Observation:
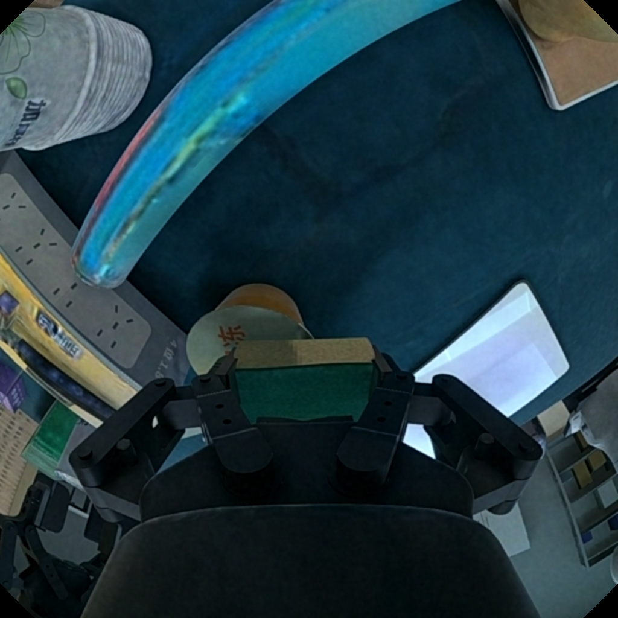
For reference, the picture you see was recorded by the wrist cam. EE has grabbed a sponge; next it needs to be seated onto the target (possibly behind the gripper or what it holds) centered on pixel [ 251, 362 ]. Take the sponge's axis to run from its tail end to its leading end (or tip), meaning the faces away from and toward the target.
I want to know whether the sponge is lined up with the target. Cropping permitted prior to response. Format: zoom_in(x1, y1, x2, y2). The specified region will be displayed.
zoom_in(110, 260, 440, 590)
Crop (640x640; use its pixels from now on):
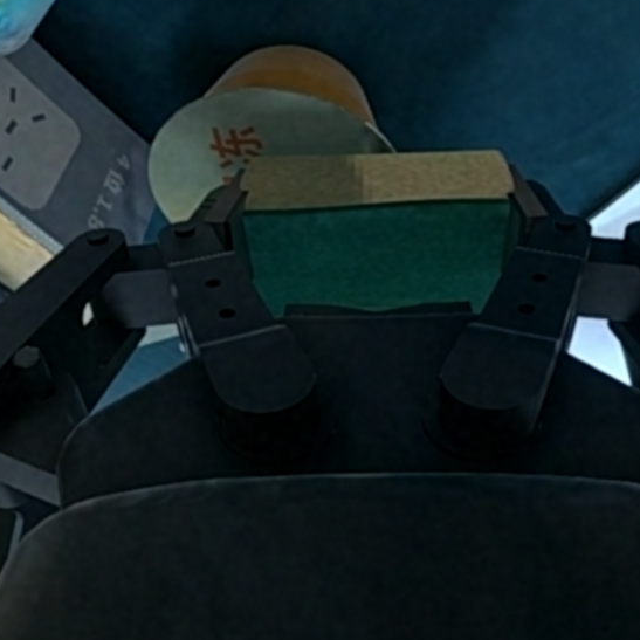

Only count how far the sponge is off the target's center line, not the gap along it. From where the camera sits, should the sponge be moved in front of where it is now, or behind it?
in front

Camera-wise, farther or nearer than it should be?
Farther

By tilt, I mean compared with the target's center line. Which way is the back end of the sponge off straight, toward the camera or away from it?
Toward the camera, by 12°.
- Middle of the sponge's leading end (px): (384, 292)
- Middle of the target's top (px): (275, 197)
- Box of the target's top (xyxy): [147, 90, 408, 273]
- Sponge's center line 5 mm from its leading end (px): (384, 303)
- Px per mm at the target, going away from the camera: 2.2
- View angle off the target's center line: 48°
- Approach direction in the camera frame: [-0.02, -0.59, 0.80]
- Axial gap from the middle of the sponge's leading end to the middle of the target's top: 12.6 mm
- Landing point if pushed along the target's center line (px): (383, 263)
